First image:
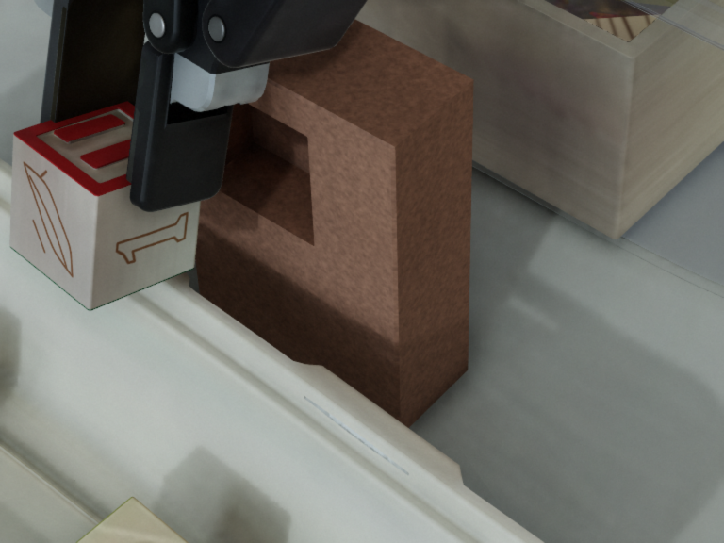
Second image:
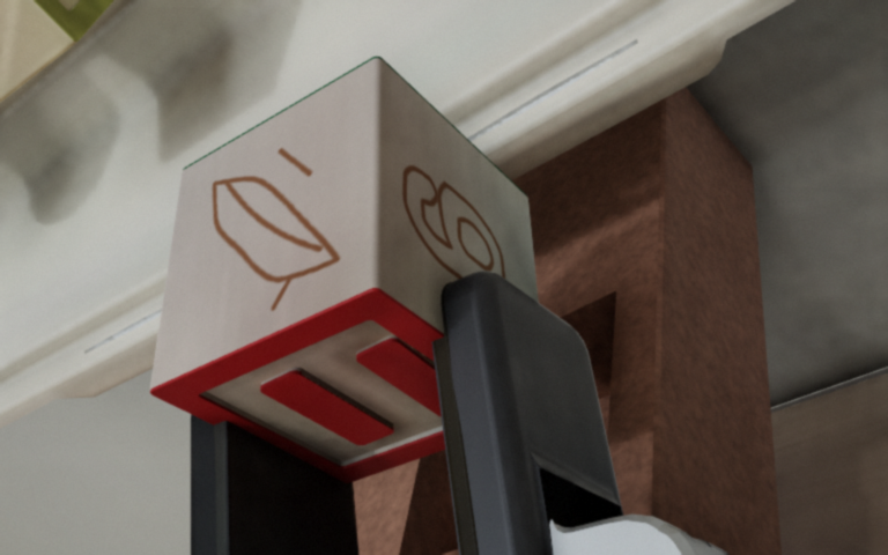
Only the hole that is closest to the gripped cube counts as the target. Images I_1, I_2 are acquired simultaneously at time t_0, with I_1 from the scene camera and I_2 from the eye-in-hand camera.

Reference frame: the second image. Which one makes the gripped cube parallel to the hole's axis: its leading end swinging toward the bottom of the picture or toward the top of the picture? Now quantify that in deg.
Down, 4°

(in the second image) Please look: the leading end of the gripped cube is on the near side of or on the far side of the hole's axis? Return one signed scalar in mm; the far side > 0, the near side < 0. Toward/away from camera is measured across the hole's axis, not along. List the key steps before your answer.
The second image: leading end at (435, 340), hole at (508, 428)
The first image: leading end at (158, 182), hole at (253, 160)
Let g be the gap along the axis, d the offset away from the second image's camera, and s the offset downward in the second image
s ≈ -2.6 mm
In the second image it looks 13.4 mm out along the axis: 0.83 g + 0.56 d + 0.01 s = 13.4
In the first image it looks -9.7 mm across the axis (down is positive): 0.98 d + 0.19 s = -9.7
Solving: g = 22.5 mm, d = -9.4 mm
Final answer: -9.4

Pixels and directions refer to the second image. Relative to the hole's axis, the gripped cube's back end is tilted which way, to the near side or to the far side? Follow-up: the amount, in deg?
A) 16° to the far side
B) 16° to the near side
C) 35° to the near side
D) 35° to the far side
B

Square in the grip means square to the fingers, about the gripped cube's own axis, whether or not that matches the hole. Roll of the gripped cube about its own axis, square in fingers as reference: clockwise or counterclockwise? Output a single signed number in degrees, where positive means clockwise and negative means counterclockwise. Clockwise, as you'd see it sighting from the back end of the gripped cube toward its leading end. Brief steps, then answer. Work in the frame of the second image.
Across its leading end, its midline runs from (342, 378) to (540, 297)
Square in the fingers, that would run from (342, 383) to (539, 292)
So it's rolled about 2° clockwise
Final answer: 2

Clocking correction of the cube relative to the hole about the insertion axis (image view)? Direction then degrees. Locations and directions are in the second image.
CW 2 deg

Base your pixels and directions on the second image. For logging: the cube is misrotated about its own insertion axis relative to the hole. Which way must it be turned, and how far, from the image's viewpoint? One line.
clockwise 2 degrees
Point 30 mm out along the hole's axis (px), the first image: (164, 233)
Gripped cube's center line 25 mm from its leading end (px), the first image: (68, 215)
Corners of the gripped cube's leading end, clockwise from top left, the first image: (121, 96), (206, 156), (195, 268), (114, 207)
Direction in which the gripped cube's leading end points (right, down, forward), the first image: [0.72, -0.32, 0.62]
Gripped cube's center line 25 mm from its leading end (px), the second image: (295, 242)
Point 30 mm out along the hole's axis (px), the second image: (355, 300)
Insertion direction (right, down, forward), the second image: [0.67, 0.60, 0.44]
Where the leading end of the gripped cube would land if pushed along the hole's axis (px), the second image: (551, 439)
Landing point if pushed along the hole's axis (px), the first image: (225, 129)

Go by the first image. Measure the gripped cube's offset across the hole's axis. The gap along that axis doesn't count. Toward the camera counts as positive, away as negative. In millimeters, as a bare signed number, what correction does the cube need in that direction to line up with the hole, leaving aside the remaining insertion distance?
0.9

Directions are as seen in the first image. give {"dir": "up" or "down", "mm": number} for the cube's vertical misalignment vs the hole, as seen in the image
{"dir": "up", "mm": 9.7}

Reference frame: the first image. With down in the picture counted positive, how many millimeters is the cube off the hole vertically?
-9.7 mm

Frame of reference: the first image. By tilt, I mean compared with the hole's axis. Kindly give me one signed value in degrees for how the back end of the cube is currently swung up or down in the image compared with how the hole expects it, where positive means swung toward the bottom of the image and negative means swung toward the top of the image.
-15°

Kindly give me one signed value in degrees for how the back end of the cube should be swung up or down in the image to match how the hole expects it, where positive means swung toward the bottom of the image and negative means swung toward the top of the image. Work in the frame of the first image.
+15°
